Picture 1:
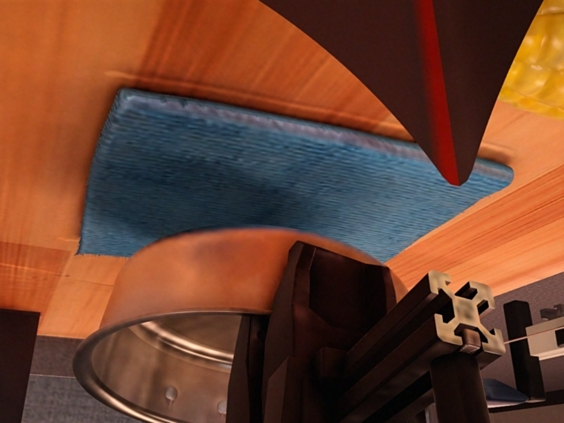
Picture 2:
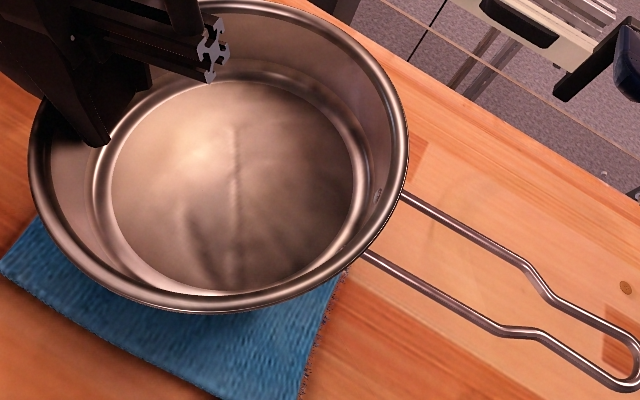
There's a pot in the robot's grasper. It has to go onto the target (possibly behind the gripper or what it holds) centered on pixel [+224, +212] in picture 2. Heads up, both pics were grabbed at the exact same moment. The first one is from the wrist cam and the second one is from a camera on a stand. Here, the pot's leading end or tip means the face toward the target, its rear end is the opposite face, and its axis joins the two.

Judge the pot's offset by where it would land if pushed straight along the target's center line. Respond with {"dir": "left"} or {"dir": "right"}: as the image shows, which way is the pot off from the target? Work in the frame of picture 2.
{"dir": "right"}
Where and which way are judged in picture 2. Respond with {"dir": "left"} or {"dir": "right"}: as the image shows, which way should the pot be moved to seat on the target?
{"dir": "left"}
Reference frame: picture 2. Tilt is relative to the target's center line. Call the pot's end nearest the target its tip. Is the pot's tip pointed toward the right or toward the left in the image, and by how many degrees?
Toward the right, 12°
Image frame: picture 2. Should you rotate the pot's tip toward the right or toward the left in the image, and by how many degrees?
Toward the left, 12°
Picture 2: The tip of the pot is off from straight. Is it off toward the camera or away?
away
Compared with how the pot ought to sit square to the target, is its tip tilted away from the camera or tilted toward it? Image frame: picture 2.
Away from the camera
